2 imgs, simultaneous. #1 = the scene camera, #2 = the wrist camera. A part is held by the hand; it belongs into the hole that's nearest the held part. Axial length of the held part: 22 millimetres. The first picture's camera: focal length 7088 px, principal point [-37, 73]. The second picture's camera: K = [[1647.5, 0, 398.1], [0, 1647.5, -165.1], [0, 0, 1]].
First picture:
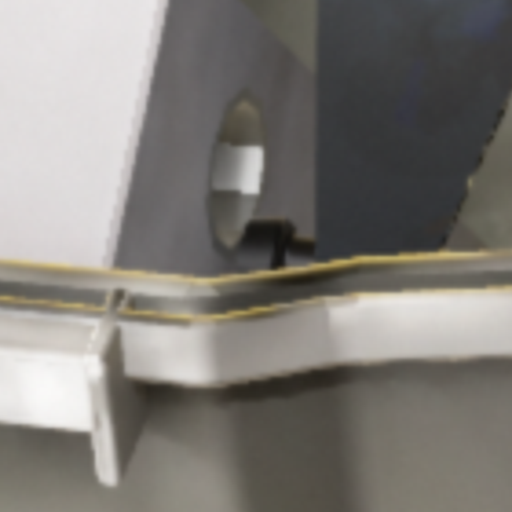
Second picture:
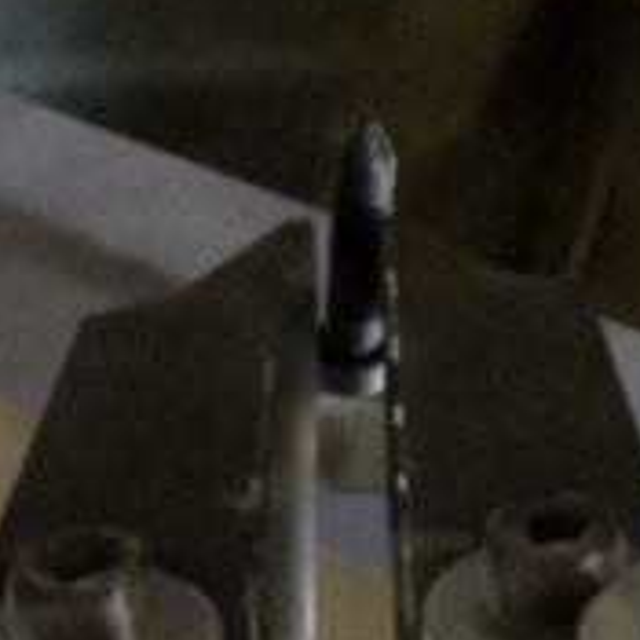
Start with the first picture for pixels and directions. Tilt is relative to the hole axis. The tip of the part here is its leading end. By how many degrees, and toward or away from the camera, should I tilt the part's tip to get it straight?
5.4 degrees, away from the camera.
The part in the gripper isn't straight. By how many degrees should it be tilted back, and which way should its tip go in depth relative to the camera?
5.4°, tip away from the camera
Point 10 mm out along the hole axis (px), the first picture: [361, 189]
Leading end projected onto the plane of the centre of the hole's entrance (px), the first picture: [234, 259]
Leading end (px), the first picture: [248, 261]
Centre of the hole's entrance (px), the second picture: [350, 437]
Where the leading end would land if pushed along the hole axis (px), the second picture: [347, 385]
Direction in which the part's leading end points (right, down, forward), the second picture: [-0.07, 0.96, 0.28]
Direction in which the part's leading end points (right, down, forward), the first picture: [-0.95, -0.09, 0.29]
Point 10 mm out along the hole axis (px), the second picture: [371, 323]
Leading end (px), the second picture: [349, 372]
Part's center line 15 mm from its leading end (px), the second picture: [361, 202]
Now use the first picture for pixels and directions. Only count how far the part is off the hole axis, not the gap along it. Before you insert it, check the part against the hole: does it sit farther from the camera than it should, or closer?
Farther
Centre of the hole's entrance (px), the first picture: [237, 174]
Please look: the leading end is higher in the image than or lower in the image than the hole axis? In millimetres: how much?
6 mm lower
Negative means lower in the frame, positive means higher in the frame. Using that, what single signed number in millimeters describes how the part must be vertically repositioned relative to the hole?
+6 mm
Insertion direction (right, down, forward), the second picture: [-0.17, 0.95, 0.27]
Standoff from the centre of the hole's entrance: 1 mm
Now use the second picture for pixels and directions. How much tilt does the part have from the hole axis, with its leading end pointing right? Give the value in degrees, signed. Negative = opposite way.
5.5
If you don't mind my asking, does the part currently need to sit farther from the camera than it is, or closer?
closer
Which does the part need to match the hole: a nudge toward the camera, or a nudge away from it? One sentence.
It needs a nudge toward the camera.
